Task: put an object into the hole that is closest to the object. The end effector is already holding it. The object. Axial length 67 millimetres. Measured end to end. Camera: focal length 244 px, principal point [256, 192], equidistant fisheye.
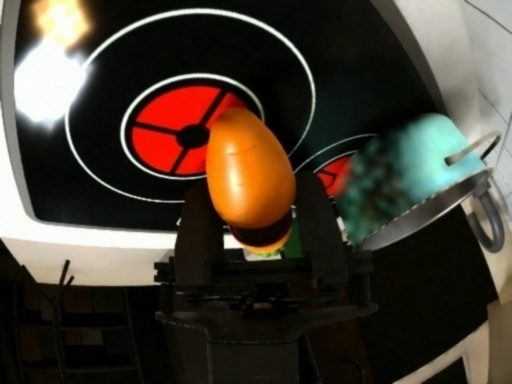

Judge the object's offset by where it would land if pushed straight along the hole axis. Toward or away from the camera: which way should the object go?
Away from the camera
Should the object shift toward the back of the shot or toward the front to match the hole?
Toward the back
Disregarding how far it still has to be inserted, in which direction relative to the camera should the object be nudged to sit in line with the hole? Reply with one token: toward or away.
away
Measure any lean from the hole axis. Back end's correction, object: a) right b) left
b
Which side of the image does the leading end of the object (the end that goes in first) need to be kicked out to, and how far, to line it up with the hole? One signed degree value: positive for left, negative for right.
-2°
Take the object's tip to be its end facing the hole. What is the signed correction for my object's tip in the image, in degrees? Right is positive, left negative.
2°
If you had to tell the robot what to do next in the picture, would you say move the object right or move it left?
I'd say move it left.
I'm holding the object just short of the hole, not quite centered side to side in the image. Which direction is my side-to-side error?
Rightward.
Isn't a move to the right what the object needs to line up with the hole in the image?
No
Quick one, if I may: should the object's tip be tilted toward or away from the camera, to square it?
Away
